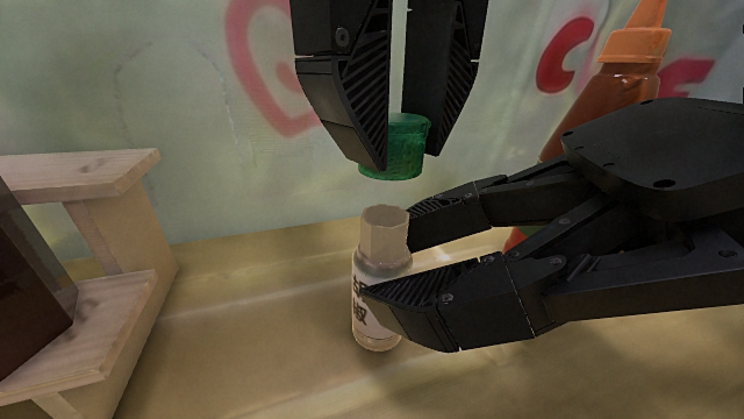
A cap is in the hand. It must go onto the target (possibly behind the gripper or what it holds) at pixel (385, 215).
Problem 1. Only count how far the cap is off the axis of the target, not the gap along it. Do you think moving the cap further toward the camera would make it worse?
No
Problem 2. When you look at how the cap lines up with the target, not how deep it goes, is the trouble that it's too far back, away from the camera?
Yes
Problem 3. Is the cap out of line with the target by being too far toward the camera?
No
